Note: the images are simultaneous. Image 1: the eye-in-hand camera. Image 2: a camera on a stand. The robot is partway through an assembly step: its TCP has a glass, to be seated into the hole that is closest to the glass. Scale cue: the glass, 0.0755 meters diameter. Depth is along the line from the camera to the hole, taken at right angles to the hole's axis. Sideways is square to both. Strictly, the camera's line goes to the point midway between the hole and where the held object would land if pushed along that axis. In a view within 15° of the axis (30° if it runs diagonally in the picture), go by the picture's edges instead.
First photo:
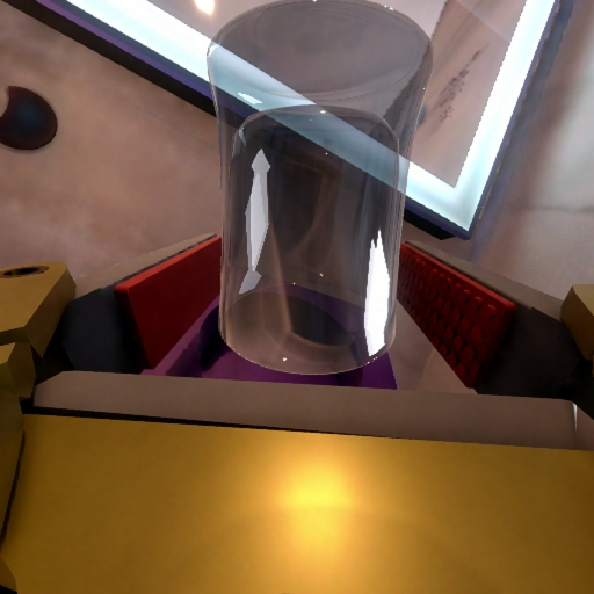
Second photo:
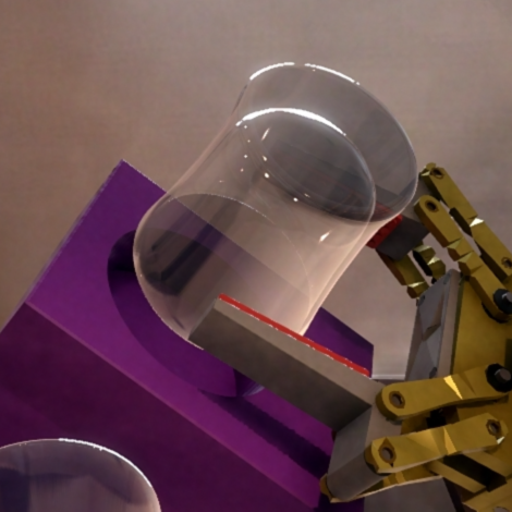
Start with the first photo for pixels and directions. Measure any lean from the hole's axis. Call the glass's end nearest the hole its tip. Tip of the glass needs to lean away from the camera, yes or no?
Yes

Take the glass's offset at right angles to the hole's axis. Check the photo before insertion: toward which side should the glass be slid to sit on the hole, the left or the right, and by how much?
The left, 3.9 mm

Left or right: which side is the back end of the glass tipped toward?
Left

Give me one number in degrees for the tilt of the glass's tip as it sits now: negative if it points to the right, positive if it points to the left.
-17.2°

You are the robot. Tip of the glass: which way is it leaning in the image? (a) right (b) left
a
